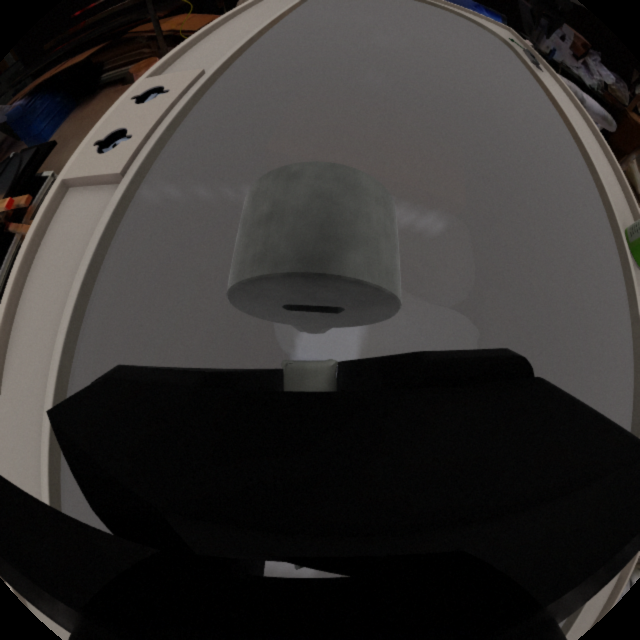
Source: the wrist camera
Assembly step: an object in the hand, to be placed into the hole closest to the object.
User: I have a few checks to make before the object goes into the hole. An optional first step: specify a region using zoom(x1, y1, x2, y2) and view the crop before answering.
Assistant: zoom(210, 280, 350, 420)
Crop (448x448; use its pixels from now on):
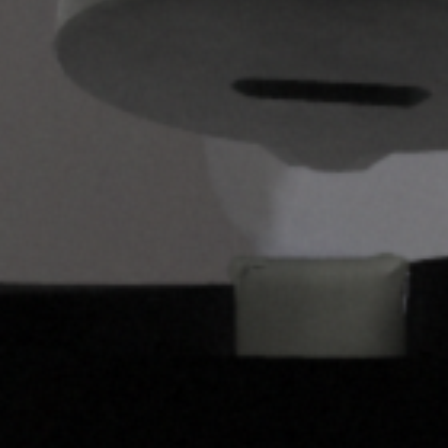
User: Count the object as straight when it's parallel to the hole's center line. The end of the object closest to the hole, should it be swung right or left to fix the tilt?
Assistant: It should be swung right.
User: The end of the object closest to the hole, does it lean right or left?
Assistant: It leans left.
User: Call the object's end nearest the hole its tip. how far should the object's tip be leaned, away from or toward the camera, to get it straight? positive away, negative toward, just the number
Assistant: +11°
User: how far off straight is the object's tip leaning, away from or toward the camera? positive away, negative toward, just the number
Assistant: -11°
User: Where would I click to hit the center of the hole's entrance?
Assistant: (330, 92)
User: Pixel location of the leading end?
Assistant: (318, 253)
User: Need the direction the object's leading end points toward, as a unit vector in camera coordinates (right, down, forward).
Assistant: [0.00, -1.00, 0.05]
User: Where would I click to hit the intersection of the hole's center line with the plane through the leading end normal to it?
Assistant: (320, 252)
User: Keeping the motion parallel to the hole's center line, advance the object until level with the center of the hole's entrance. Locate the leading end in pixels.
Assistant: (328, 93)
